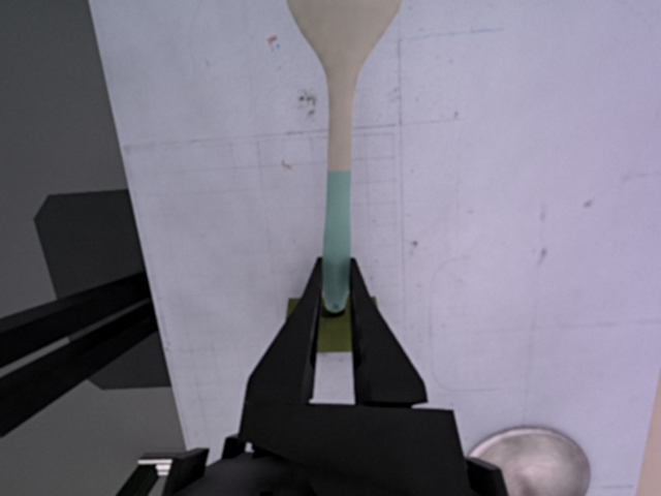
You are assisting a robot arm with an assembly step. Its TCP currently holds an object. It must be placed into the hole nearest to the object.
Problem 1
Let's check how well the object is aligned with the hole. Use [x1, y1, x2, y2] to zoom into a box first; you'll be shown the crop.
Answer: [260, 230, 380, 350]
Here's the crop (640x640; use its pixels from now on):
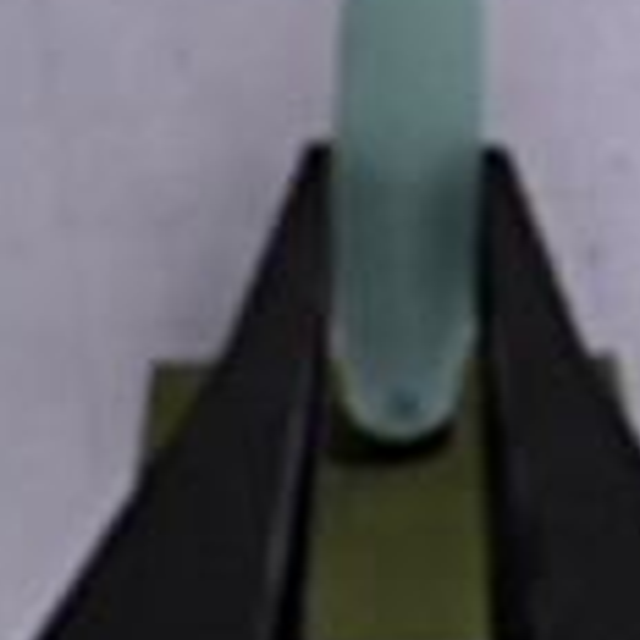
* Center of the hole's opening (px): (376, 433)
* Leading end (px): (399, 429)
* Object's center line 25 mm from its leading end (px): (402, 310)
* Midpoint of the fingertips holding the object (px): (405, 167)
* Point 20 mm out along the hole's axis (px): (378, 341)
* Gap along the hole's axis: 6.8 mm
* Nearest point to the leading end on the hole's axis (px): (377, 403)
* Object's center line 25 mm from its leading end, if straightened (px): (404, 306)
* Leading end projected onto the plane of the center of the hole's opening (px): (398, 460)

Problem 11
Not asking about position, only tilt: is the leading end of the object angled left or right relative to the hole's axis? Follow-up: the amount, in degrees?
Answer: 0 degrees

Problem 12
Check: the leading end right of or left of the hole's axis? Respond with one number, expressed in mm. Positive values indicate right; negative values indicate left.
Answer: +3.3

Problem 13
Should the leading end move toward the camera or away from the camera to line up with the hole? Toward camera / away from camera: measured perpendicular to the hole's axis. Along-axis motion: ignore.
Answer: Away

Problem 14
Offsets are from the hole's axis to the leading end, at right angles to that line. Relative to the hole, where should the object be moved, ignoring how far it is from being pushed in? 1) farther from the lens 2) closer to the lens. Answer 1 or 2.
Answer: 1
